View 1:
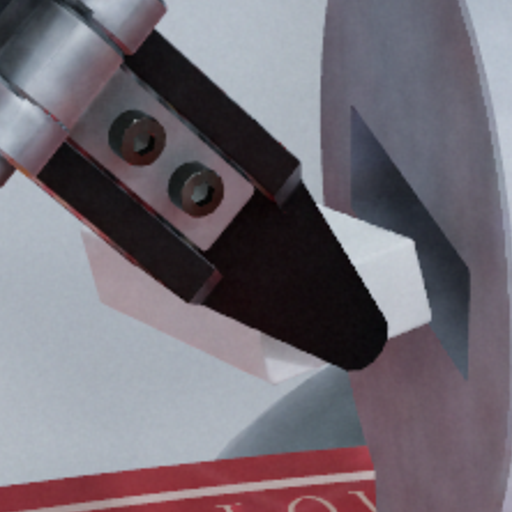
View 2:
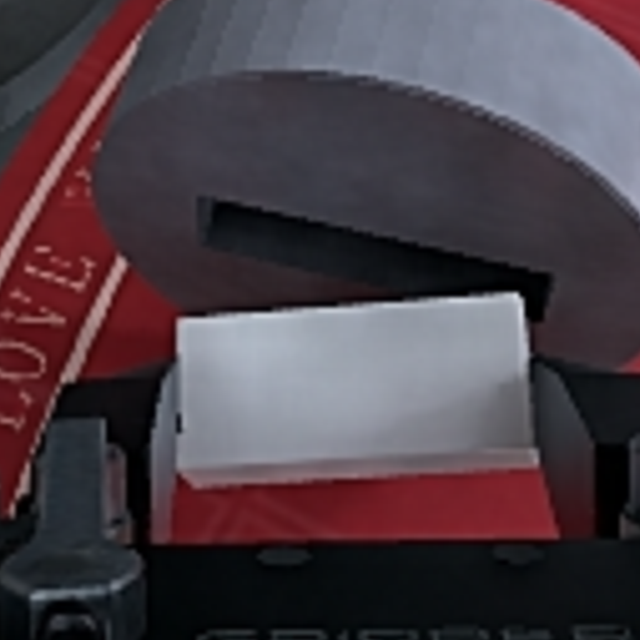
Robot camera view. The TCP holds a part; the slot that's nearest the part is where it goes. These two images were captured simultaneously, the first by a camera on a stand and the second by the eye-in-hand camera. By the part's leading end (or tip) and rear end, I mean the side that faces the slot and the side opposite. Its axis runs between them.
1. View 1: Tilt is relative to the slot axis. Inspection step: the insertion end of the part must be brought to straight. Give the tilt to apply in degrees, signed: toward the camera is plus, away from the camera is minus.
10°

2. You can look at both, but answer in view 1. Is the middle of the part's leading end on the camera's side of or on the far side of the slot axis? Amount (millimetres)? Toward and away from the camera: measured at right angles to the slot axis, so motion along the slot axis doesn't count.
0.6 mm to the far side

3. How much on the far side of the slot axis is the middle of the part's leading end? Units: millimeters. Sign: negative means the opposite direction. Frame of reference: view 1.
0.6

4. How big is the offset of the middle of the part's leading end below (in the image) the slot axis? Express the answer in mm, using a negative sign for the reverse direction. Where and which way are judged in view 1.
-0.4

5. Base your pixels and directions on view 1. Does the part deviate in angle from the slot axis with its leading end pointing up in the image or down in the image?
Up

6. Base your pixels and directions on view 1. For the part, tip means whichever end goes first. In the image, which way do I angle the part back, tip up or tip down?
Tip down

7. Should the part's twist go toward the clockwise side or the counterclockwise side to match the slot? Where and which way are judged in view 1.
clockwise

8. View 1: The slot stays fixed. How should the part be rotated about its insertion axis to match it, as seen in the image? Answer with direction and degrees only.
clockwise 10 degrees
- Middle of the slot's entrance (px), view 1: (406, 237)
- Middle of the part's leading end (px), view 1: (327, 242)
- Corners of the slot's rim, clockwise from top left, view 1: (351, 102), (470, 271), (467, 383), (350, 206)
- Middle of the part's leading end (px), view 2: (350, 317)
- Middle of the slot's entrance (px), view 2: (370, 260)
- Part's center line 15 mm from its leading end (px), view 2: (354, 417)
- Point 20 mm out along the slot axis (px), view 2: (339, 377)
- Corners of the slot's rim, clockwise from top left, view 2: (195, 194), (557, 275), (541, 325), (198, 246)
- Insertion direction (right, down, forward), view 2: [0.26, -0.80, 0.54]
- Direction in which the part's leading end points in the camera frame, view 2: [-0.01, -0.91, 0.42]
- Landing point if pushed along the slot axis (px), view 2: (365, 258)
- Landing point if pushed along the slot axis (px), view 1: (405, 233)
